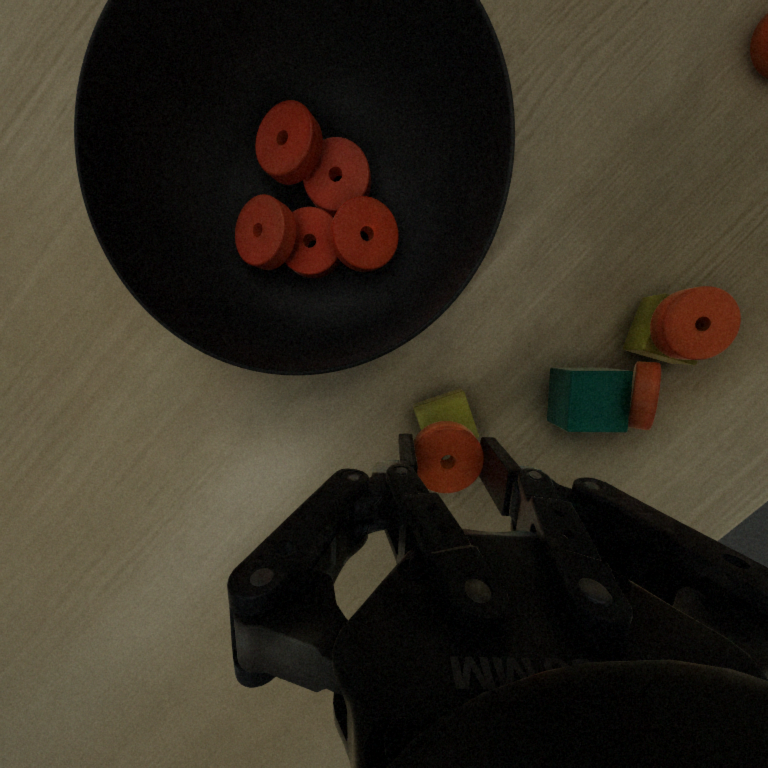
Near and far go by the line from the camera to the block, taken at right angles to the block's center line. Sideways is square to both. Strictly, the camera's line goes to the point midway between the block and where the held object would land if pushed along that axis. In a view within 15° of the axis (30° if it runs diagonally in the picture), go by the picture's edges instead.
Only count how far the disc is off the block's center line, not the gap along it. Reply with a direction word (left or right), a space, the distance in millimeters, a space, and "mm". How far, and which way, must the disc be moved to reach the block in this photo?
right 8.6 mm
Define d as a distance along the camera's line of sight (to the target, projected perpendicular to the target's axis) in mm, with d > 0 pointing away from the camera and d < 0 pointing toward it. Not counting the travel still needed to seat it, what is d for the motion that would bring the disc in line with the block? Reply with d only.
-8.6
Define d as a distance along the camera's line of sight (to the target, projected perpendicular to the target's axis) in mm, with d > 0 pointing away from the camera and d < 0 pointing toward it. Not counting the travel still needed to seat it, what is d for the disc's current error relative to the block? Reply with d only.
8.6
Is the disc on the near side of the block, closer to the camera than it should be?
No
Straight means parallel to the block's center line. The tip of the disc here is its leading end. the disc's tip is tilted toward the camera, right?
yes
